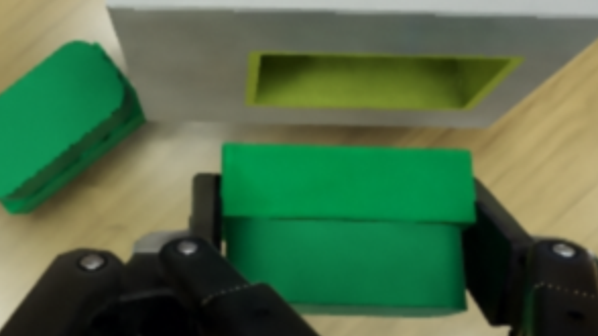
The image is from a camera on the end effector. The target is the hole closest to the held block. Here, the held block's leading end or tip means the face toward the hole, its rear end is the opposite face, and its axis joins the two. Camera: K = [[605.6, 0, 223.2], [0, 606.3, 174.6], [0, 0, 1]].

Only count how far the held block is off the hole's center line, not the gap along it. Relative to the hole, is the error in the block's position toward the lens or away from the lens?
Toward the lens
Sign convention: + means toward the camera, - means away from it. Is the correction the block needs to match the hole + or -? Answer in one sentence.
The correction is -.
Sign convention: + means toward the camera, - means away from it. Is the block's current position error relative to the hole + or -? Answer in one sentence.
The error is +.
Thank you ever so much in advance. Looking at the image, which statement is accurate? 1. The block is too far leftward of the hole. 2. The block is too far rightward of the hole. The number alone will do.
1
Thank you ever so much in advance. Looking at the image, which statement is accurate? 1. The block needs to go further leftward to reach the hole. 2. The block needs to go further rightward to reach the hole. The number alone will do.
2
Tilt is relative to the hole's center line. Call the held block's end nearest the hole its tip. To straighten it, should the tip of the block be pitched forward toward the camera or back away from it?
The tip should be pitched forward toward the camera.
